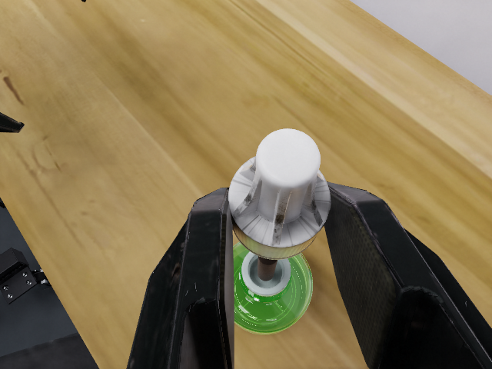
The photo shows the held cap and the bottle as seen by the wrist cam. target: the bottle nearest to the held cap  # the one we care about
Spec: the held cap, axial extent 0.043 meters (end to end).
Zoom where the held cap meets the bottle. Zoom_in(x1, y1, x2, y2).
zoom_in(200, 160, 340, 300)
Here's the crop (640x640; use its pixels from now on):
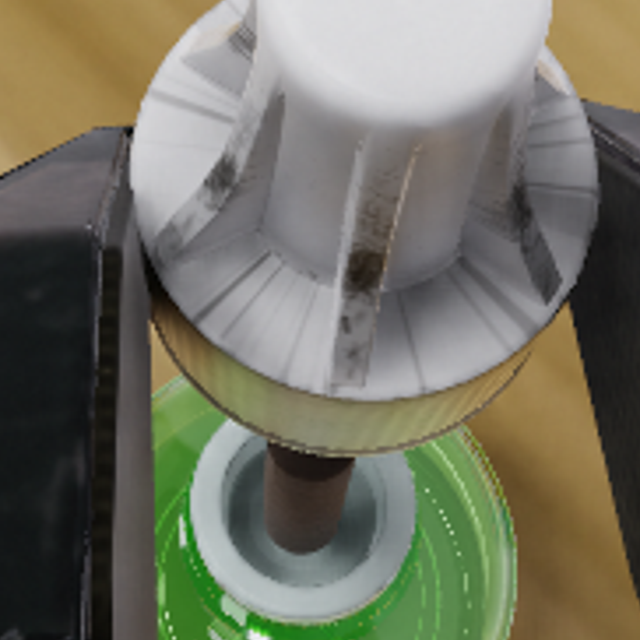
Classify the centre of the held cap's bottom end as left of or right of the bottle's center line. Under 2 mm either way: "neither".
neither
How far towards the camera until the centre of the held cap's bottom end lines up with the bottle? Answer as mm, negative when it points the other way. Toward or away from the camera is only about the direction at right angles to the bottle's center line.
9.5
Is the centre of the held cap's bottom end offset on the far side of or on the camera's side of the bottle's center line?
Far side
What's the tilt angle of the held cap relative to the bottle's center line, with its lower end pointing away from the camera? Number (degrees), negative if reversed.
4
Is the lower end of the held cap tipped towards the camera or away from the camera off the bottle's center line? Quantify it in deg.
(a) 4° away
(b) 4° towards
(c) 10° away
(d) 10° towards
a
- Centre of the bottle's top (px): (313, 434)
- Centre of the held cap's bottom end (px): (345, 249)
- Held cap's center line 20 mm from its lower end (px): (367, 150)
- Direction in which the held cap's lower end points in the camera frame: [0.01, 0.36, 0.93]
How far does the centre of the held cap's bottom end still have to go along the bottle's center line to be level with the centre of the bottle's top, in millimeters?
Hard to tell from nearly end-on: probably 7 to 20 mm. A look from the side would help.
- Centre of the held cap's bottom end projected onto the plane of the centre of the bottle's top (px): (335, 315)
